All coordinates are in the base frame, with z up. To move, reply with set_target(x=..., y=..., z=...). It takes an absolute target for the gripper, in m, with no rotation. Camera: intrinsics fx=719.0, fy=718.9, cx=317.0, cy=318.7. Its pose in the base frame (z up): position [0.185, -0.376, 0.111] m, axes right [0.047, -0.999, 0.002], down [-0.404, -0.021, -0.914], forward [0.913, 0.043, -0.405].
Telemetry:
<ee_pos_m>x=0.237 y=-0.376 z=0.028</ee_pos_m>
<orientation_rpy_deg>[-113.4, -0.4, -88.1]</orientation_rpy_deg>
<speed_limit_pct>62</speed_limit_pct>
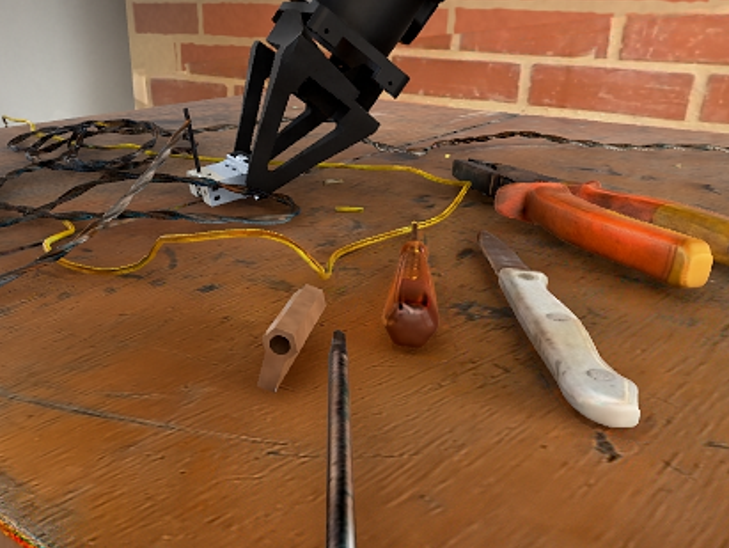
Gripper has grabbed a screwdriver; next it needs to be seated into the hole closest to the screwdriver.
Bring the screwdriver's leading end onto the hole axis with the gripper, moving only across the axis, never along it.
set_target(x=0.240, y=-0.358, z=0.021)
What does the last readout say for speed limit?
62%
